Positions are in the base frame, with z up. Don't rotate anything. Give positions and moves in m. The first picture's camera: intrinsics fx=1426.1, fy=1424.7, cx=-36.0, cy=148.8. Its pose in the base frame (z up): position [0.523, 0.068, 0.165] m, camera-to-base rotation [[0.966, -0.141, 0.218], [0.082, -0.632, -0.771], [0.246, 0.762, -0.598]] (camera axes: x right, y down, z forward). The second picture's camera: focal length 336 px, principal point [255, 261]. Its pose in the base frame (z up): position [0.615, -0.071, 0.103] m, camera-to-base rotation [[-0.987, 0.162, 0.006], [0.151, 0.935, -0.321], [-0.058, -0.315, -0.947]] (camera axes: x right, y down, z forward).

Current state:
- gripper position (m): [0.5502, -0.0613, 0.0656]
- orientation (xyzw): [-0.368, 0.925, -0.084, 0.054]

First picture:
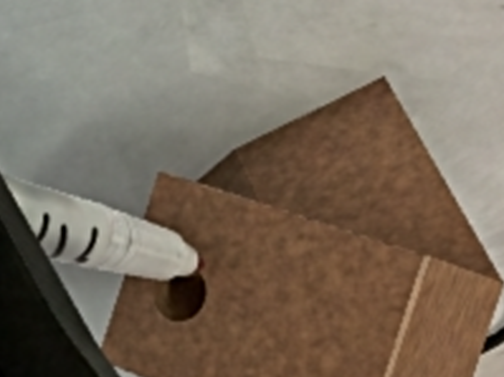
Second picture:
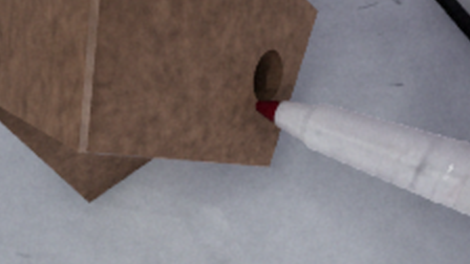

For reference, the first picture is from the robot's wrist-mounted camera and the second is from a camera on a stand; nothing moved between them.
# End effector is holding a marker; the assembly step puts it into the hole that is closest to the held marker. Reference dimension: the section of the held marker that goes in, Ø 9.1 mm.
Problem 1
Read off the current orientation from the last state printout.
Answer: [-0.368, 0.925, -0.084, 0.054]
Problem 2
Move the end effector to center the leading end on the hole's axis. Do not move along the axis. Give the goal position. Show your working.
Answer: Now at [0.5502, -0.0613, 0.0656]
Move by [-0.0038, -0.0044, 0.0018]
x: 0.5502 - 0.0038 = 0.5464
y: -0.0613 - 0.0044 = -0.0657
z: 0.0656 + 0.0018 = 0.0674
=> [0.5464, -0.0657, 0.0674]
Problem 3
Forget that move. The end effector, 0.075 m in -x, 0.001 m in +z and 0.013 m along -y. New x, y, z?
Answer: [0.4752, -0.0743, 0.0666]
